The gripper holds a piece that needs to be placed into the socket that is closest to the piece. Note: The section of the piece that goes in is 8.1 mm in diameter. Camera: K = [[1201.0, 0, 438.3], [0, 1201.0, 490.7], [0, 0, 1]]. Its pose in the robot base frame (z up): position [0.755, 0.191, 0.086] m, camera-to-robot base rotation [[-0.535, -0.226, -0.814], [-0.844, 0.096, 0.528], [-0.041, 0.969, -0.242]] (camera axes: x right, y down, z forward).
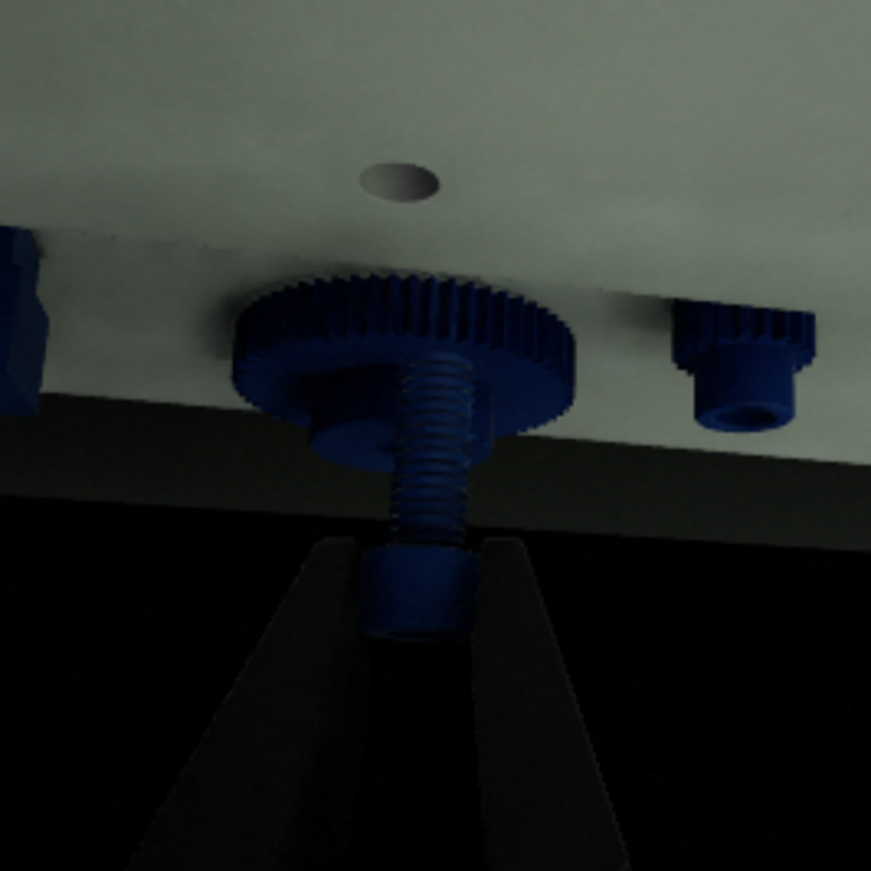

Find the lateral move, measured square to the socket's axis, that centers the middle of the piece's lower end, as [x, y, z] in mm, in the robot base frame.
[-0.8, 6.7, 0.0]
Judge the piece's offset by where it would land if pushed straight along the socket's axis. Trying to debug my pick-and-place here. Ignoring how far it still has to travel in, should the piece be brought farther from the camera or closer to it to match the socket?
Farther
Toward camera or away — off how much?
4.4 mm toward the camera.
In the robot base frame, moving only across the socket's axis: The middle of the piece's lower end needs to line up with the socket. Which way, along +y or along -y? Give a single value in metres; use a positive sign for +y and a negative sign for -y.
0.0067
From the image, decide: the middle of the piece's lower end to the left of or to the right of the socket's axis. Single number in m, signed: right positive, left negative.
0.0051
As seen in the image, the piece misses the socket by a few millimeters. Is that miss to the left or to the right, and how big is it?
To the right, 5.1 mm
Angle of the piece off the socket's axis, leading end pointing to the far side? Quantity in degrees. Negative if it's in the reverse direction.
-1
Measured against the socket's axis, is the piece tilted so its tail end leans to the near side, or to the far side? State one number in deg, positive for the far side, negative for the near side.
1
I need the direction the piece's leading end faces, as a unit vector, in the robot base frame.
[0.01, -0.02, -1.00]
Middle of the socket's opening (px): [398, 184]
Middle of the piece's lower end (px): [437, 364]
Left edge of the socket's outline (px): [358, 181]
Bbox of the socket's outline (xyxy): [358, 163, 438, 203]
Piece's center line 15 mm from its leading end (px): [428, 504]
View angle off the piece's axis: 71°
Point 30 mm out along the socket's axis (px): [384, 439]
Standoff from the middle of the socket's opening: 0.0229 m
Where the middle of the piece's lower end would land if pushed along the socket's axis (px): [445, 166]
